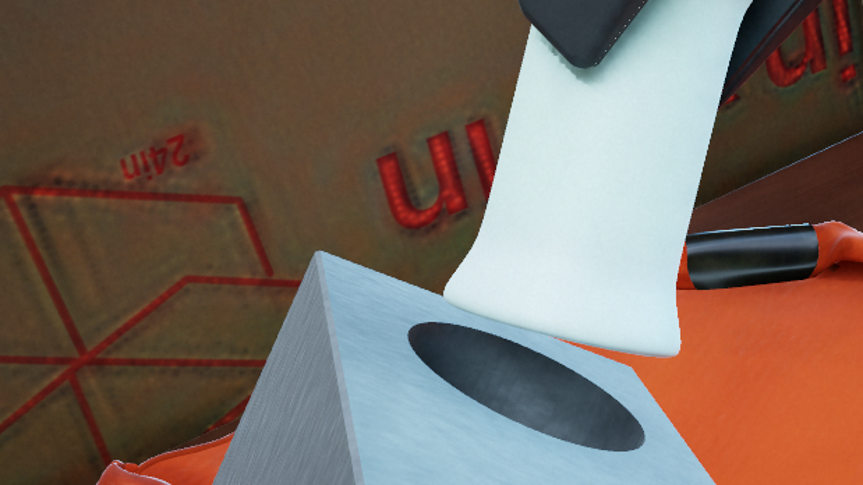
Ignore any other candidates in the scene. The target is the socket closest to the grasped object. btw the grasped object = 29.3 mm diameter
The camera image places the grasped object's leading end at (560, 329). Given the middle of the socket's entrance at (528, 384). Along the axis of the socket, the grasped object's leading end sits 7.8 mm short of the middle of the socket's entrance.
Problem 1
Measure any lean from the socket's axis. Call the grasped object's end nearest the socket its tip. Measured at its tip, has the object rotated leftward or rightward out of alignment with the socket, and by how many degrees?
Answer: Rightward, 12°
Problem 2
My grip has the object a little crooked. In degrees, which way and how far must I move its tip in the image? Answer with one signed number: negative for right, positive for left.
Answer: 12°
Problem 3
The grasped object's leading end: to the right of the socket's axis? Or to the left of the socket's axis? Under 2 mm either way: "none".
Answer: none
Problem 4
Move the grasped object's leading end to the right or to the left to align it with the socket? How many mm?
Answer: left, 0.6 mm
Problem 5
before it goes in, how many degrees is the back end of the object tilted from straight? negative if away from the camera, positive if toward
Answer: -9°
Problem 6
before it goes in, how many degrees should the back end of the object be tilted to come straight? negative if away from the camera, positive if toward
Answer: +9°
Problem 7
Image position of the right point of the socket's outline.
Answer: (645, 439)
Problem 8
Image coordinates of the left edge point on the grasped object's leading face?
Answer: (442, 301)
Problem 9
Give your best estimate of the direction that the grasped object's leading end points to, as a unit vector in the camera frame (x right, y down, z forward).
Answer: [-0.24, 0.97, 0.03]
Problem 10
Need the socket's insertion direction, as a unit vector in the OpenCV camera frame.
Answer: [-0.44, 0.88, 0.17]
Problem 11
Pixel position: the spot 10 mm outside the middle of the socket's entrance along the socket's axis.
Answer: (563, 312)
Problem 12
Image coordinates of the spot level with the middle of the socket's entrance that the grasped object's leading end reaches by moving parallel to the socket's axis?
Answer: (533, 385)
